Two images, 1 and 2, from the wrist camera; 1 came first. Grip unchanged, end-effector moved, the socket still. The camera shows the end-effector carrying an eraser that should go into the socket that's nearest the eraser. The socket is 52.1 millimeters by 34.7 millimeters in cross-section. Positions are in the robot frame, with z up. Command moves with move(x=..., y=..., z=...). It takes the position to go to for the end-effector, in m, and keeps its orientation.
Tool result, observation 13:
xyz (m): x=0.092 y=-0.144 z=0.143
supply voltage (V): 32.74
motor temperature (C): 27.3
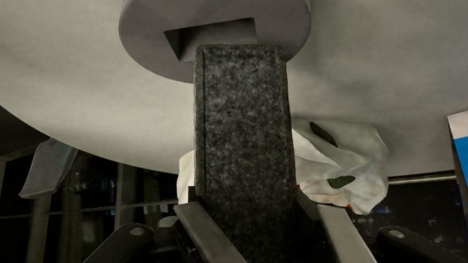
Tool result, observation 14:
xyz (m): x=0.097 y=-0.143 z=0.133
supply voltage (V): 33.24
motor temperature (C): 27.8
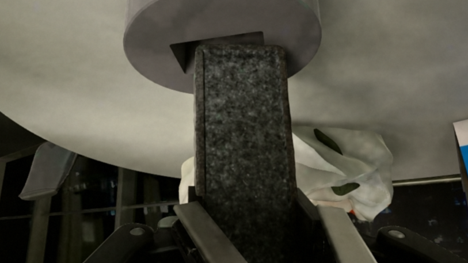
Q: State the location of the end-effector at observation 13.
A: x=0.092 y=-0.144 z=0.143
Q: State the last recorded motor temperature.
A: 27.8 C
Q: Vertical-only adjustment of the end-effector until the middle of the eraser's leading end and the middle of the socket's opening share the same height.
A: move(x=0.097, y=-0.143, z=0.131)
